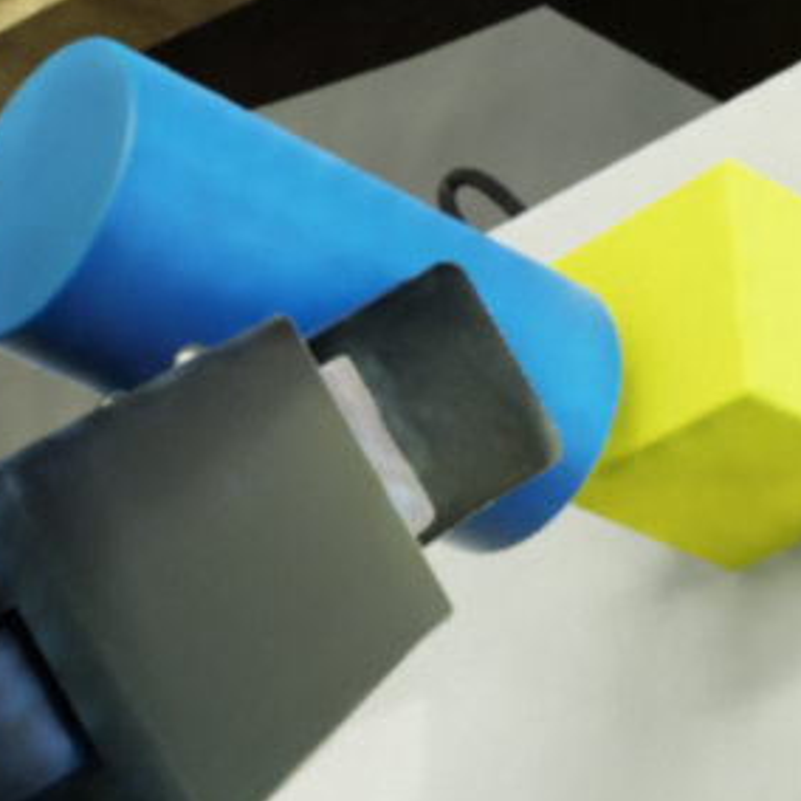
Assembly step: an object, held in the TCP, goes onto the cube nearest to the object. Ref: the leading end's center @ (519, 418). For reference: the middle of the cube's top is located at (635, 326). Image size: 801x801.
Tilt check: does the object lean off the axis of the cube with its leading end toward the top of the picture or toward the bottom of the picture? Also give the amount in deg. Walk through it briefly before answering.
Leading end at (519, 418)
50 mm back along its center line: (131, 231)
If it were straight, that would be at (130, 243)
The difference has a component of 10.3 px toward the top of the picture
At about 10.74 px/mm, that's 10.3 / 10.74 = 1.0 mm
Its back end leans asin(1.0 / 50) = 1° that way, so its leading end points toward the bottom of the picture
Final answer: down, 1°
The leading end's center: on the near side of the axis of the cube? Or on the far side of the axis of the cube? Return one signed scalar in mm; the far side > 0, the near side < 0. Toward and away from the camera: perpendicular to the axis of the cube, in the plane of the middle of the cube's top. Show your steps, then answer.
Leading end at (519, 418), cube at (635, 326)
Gap along the axis ≈ 3.0 mm
Pushed straight on, it lands at (540, 427)
Its miss has a component of 42.6 px to the far side
Scale that way ≈ 6.06 px/mm
Offset = 42.6 / 6.06 = 7.0 mm
Final answer: 7.0
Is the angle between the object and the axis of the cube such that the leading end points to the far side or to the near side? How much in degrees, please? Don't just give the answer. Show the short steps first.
If it were straight, the object would be seen about 53° from end-on
It's seen about 53° from end-on
Its back end leans 53 - 53 = 0°
Final answer: 0°
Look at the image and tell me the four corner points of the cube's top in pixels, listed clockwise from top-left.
(534, 267), (729, 149), (749, 391), (543, 499)
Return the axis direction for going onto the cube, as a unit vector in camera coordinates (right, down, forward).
[0.76, 0.32, 0.57]
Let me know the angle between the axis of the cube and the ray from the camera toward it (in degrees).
51°
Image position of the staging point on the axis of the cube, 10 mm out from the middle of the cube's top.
(565, 291)
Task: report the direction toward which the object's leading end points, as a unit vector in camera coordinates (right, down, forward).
[0.76, 0.34, 0.56]
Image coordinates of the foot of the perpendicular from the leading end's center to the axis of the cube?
(615, 315)
